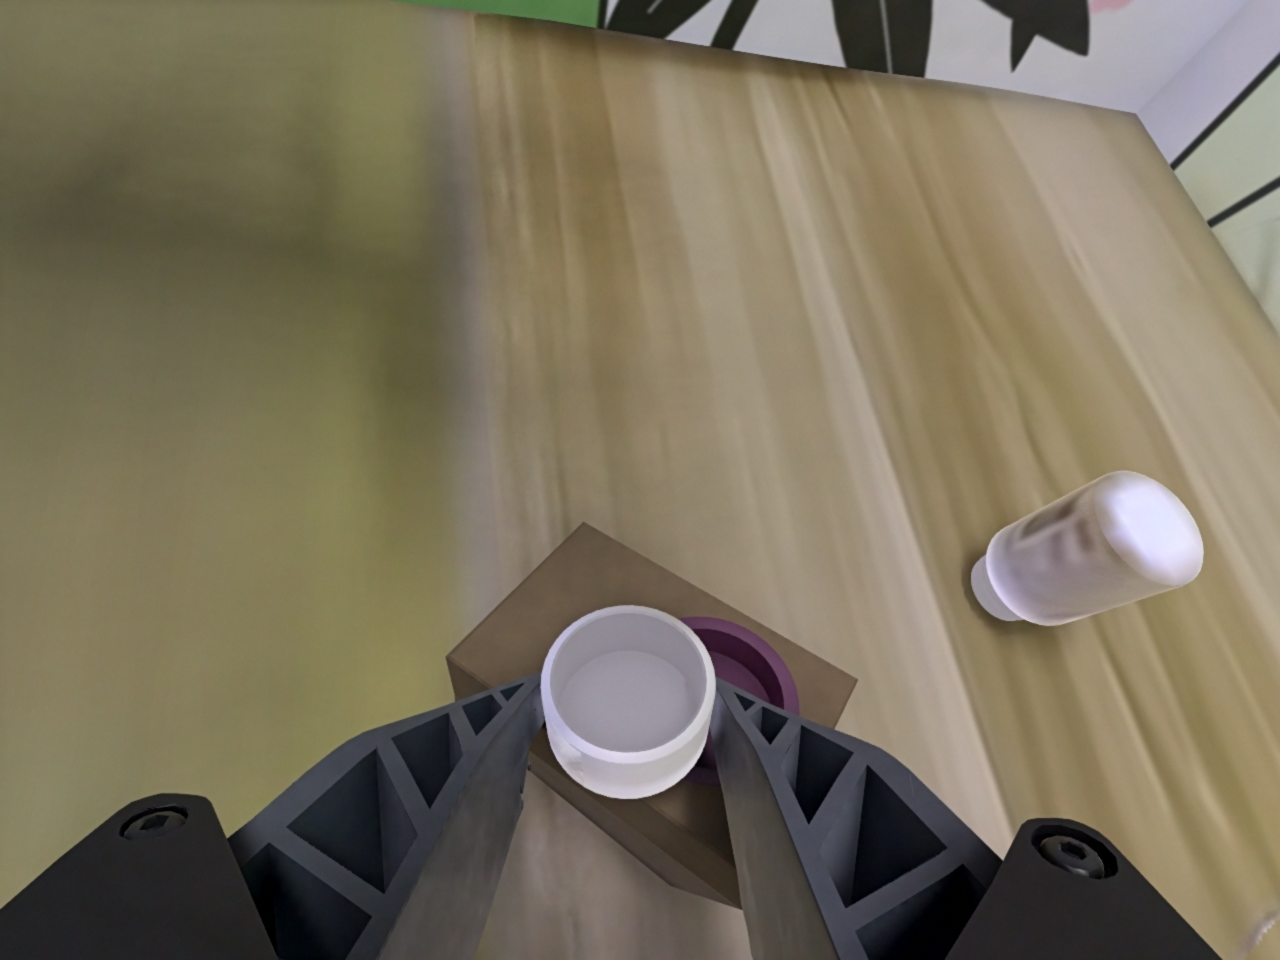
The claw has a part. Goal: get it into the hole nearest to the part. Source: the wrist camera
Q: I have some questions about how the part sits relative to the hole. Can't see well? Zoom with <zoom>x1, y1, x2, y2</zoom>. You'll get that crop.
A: <zoom>310, 360, 910, 960</zoom>
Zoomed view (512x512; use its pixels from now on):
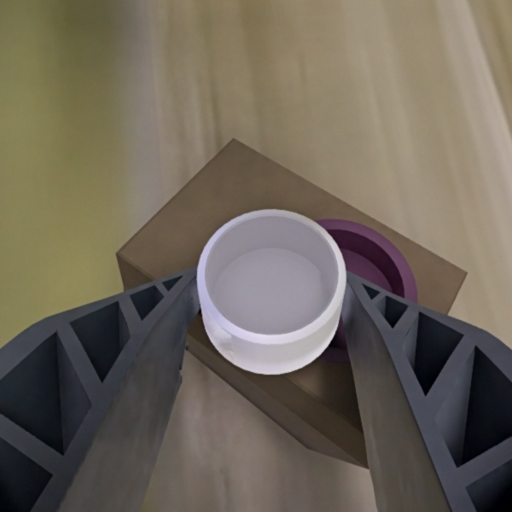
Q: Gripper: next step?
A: Swing the part's back end 3° right, pivoting on its leading end. Shift the part 0.0134 m right and 0.0153 m to the far side. Then guide it straight in.
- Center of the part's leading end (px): [271, 305]
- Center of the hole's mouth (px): [340, 284]
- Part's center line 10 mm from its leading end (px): [271, 280]
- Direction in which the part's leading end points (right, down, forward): [-0.02, 0.72, 0.70]
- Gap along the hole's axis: 0.0121 m
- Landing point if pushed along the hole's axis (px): [267, 331]
